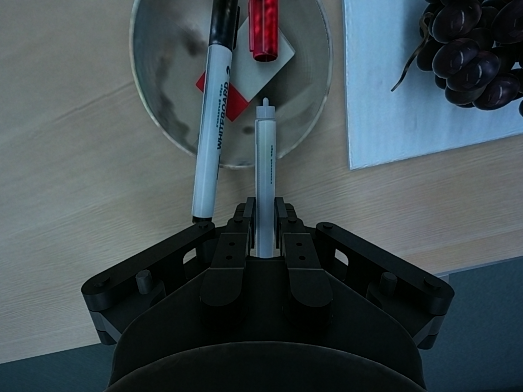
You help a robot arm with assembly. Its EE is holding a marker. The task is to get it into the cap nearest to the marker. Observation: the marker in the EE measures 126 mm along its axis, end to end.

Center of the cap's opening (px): (265, 58)
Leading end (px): (265, 97)
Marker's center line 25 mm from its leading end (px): (265, 139)
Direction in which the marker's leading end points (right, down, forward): [0.00, -0.94, -0.35]
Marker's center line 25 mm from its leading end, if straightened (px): (265, 139)
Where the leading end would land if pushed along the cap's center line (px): (265, 57)
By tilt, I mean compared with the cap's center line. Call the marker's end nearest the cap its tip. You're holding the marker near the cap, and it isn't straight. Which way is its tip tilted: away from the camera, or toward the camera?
toward
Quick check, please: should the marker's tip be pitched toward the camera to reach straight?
No
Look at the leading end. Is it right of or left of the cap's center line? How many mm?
0 mm
